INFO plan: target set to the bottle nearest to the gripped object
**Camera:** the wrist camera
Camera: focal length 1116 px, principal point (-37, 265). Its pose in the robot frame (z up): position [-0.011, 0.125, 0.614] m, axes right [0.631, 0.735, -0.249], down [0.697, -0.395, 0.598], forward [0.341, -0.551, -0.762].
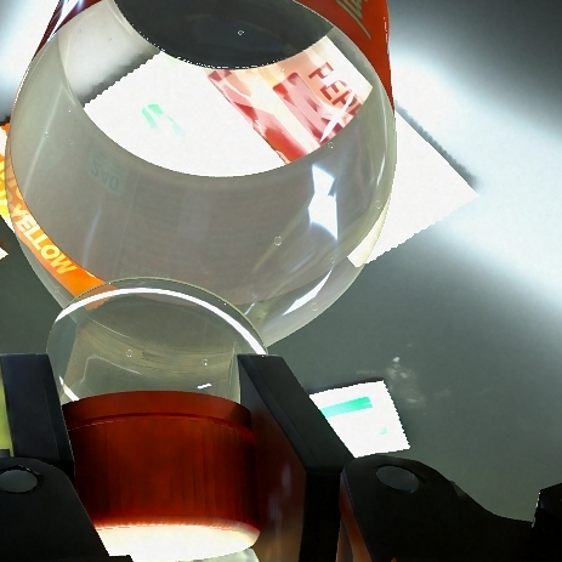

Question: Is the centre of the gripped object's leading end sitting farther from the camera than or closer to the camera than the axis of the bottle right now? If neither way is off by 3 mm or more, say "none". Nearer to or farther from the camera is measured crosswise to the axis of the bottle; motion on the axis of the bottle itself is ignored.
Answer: none
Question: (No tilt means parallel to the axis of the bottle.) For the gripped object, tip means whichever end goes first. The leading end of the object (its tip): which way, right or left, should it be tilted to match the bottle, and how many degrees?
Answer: Right, 12.5°
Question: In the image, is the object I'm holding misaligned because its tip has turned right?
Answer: No
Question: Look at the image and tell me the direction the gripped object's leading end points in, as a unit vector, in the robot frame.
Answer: [-0.48, 0.14, -0.87]
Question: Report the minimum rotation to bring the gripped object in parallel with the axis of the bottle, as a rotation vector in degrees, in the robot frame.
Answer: [-8, -29, 0]
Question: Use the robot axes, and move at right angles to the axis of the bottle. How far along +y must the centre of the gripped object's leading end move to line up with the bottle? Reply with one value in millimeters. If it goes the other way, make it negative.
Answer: +0.3
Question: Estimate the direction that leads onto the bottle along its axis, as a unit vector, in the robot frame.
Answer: [0.00, 0.00, -1.00]
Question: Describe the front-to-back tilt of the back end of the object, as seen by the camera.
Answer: Leaning away from the camera
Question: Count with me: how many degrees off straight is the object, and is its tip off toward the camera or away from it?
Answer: 27.6 degrees, toward the camera.
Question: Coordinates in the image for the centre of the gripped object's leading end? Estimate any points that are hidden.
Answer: (145, 423)
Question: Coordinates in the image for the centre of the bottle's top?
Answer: (155, 371)
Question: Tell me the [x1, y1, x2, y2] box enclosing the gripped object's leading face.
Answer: [41, 390, 252, 451]
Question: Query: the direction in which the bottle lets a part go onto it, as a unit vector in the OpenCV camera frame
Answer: [0.25, -0.60, 0.76]
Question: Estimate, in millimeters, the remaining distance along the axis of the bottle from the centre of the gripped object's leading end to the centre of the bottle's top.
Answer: 10.4 mm
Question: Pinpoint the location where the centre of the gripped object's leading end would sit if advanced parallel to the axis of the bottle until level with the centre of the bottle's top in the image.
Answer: (154, 373)
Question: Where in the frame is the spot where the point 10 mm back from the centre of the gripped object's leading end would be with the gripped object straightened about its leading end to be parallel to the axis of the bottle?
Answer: (135, 476)
